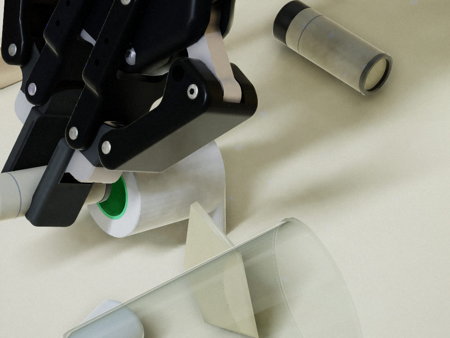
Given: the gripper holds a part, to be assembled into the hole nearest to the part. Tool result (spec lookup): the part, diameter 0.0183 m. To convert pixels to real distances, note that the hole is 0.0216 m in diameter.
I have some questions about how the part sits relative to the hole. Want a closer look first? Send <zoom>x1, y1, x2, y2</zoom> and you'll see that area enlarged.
<zoom>0, 50, 220, 270</zoom>
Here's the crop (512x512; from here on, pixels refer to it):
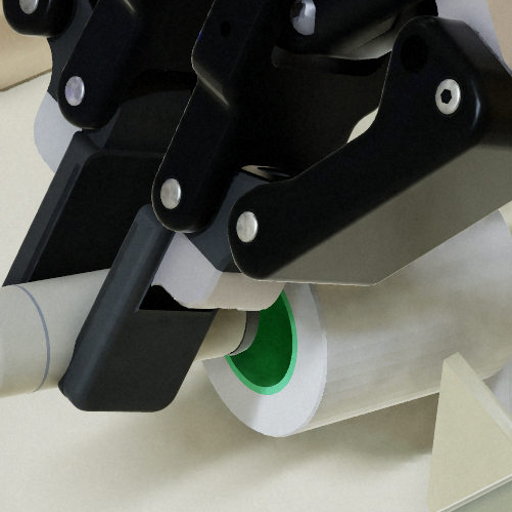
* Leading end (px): (231, 300)
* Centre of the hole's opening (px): (254, 325)
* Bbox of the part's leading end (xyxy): [201, 248, 261, 353]
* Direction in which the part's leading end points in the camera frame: [0.79, -0.15, 0.60]
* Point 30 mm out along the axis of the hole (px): (110, 364)
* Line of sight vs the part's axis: 58°
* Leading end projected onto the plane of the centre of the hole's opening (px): (251, 295)
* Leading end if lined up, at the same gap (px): (234, 331)

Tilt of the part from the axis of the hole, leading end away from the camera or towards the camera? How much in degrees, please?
Towards, 1°

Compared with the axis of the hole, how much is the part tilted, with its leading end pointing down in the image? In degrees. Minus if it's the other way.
4

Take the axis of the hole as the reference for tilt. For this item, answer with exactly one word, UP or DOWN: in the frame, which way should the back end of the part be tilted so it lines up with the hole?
DOWN

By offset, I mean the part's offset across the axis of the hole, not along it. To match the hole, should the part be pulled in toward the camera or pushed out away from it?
Pushed out

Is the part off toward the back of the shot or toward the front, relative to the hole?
Toward the front
